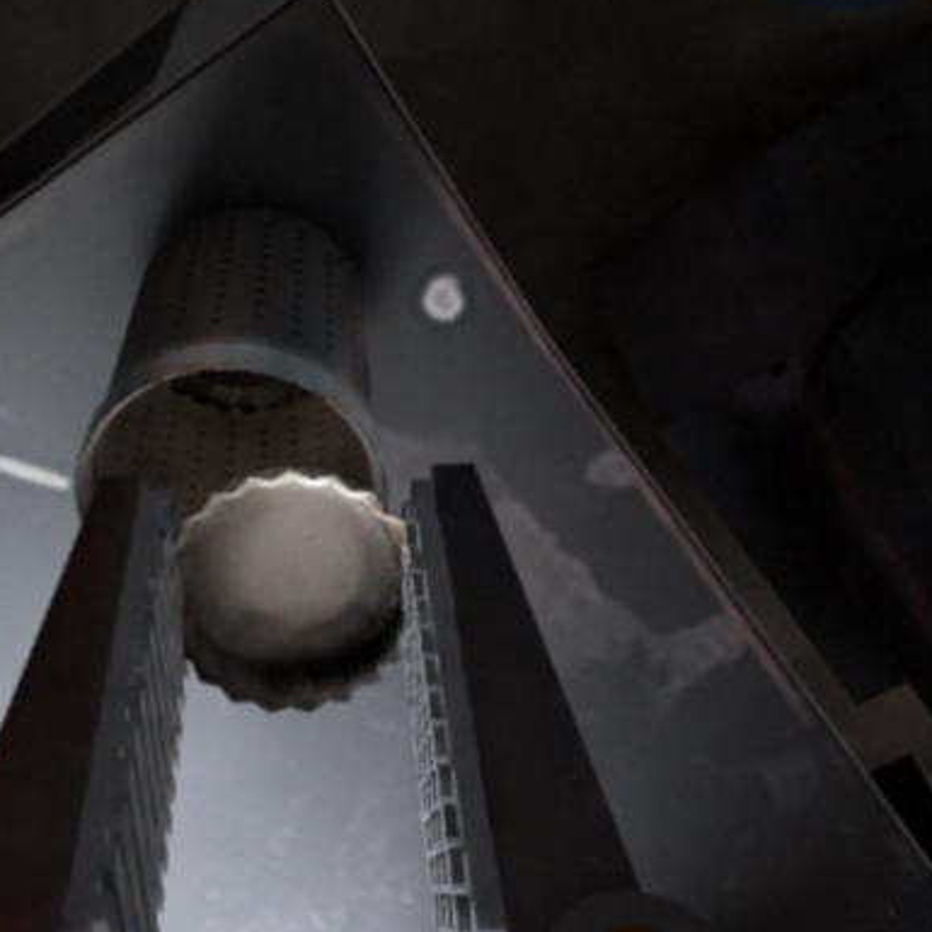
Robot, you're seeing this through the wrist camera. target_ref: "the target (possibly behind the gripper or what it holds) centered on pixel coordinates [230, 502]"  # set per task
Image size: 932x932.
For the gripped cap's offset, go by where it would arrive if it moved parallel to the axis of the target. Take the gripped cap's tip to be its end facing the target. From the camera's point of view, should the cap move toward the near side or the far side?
Toward the far side.

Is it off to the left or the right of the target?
right

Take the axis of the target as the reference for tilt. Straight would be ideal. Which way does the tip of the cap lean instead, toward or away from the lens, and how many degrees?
Away from the lens, 8°

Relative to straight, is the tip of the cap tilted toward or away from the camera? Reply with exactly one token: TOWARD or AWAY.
AWAY
